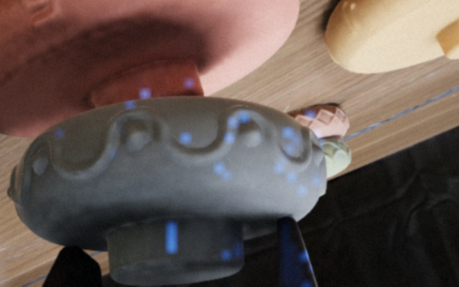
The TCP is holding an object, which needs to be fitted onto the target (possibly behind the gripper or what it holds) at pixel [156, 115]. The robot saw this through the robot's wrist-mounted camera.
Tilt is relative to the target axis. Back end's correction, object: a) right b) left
a
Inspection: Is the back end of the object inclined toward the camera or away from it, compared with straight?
The back end is inclined 8° toward the camera.
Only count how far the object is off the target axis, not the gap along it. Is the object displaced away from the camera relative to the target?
No
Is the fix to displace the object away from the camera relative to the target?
Yes
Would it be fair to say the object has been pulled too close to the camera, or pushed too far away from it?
pulled
